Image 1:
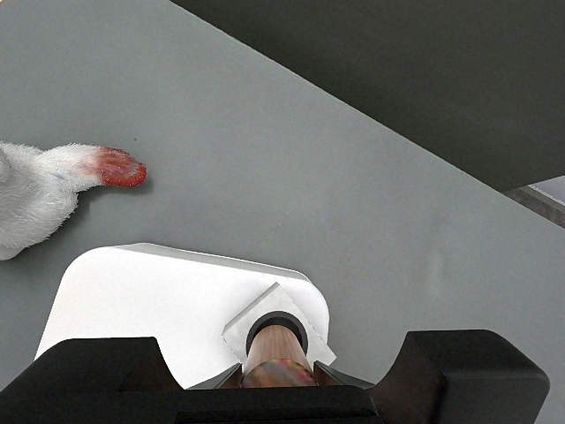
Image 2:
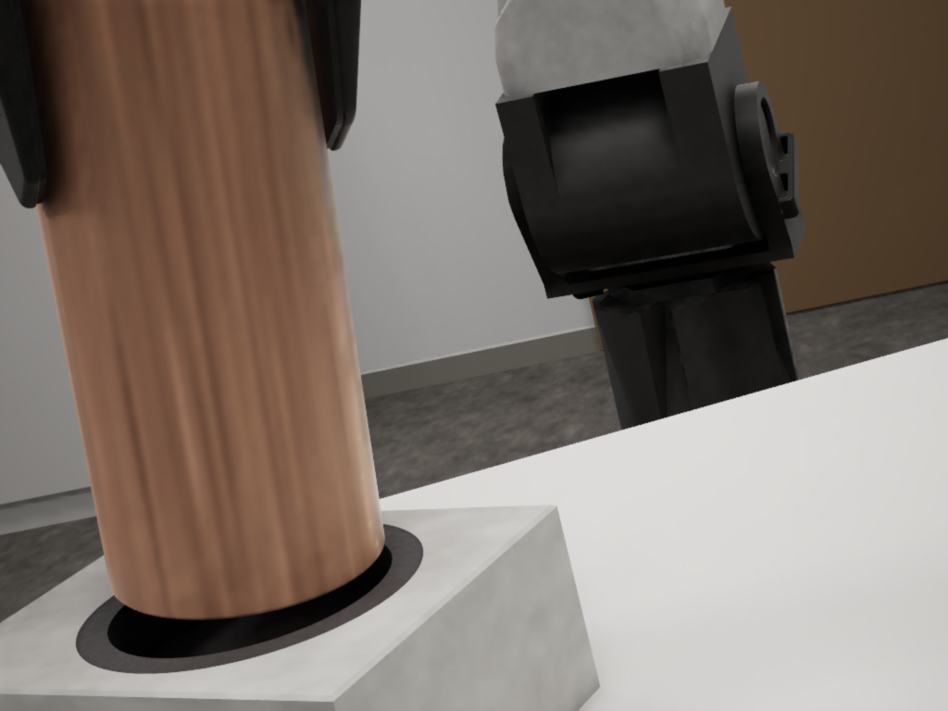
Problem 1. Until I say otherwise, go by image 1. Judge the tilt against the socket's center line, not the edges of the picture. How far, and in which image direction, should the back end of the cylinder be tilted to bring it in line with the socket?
2.9° to the right
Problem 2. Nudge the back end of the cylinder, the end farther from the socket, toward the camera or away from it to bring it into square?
Away from it
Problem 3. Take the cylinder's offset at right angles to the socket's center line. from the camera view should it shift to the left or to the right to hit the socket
to the right
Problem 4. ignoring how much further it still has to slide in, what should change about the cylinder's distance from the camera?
make it closer
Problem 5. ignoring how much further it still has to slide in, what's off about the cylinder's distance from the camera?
it's too far
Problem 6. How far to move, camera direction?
5 mm toward the camera.
